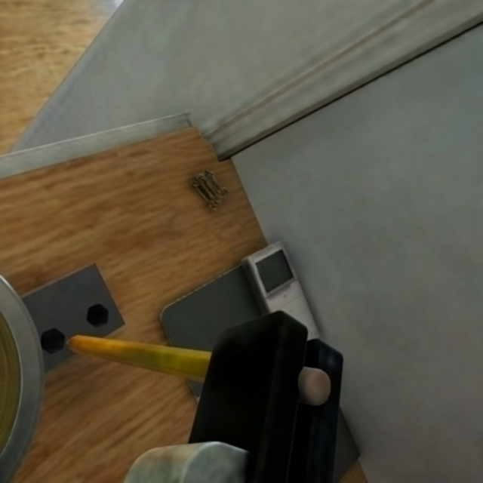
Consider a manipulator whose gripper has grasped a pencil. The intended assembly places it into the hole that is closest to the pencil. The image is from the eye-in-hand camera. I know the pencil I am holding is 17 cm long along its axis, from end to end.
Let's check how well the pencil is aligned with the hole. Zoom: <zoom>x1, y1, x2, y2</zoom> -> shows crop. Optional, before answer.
<zoom>0, 290, 110, 400</zoom>
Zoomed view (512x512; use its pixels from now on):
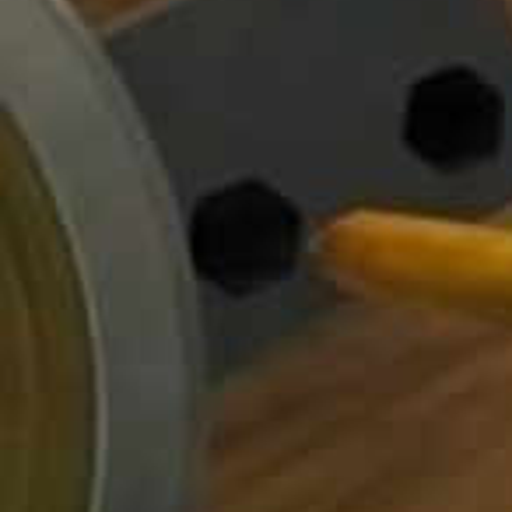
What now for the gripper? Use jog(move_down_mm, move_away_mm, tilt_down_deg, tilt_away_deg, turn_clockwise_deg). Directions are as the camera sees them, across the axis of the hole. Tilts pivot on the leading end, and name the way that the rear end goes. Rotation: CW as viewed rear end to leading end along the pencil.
jog(-0.9, 3.3, -4, 4, 0)
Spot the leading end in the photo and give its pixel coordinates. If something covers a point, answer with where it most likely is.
(307, 242)
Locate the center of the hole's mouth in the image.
(245, 238)
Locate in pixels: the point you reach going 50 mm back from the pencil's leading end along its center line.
(475, 270)
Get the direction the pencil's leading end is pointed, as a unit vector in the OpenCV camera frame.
[-0.57, 0.12, 0.81]
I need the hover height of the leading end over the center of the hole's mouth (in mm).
29 mm
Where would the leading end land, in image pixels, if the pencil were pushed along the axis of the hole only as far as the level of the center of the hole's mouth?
(214, 248)
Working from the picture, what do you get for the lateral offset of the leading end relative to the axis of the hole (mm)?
3 mm
